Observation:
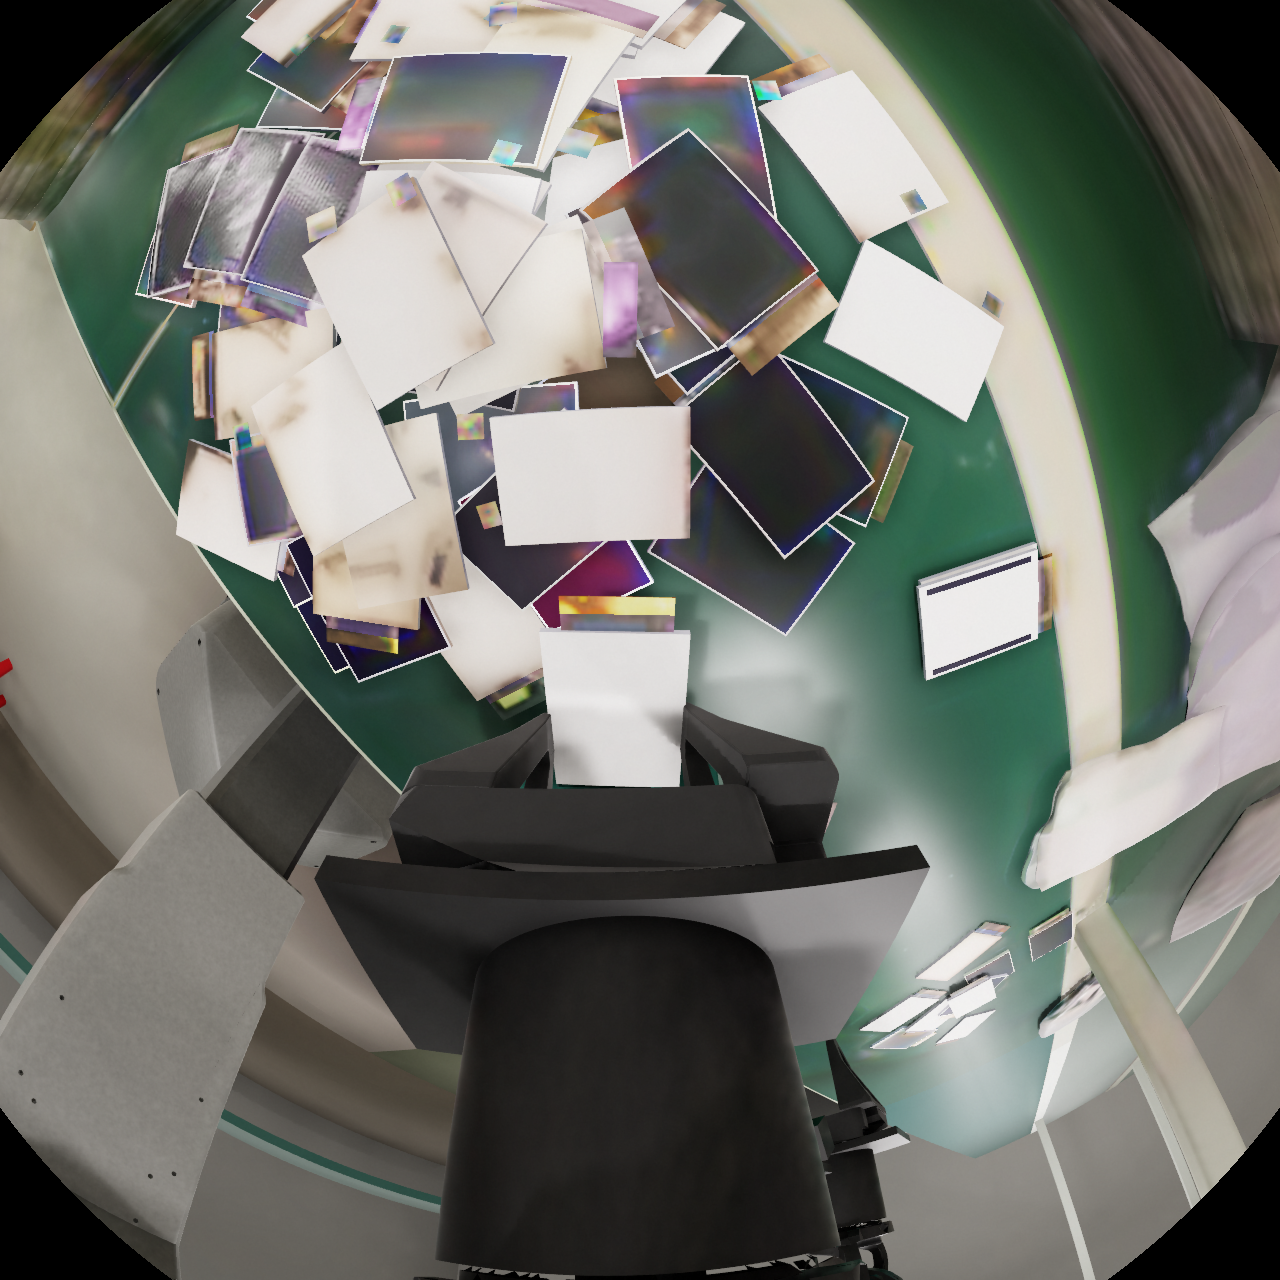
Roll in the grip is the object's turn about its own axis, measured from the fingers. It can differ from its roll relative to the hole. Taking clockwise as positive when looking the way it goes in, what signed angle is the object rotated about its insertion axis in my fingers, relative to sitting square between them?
4°

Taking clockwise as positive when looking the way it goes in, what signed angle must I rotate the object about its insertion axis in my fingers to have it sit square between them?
-4°

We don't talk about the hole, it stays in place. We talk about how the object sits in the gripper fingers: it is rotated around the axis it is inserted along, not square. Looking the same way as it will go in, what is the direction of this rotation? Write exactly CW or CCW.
CW

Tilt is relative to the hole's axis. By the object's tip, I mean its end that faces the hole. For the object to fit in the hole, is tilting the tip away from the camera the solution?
Yes

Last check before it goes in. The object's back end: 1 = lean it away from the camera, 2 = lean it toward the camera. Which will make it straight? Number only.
2

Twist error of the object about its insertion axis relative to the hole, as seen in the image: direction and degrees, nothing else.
clockwise 2°

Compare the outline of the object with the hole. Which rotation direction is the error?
Clockwise

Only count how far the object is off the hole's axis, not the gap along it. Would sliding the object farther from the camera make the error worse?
No
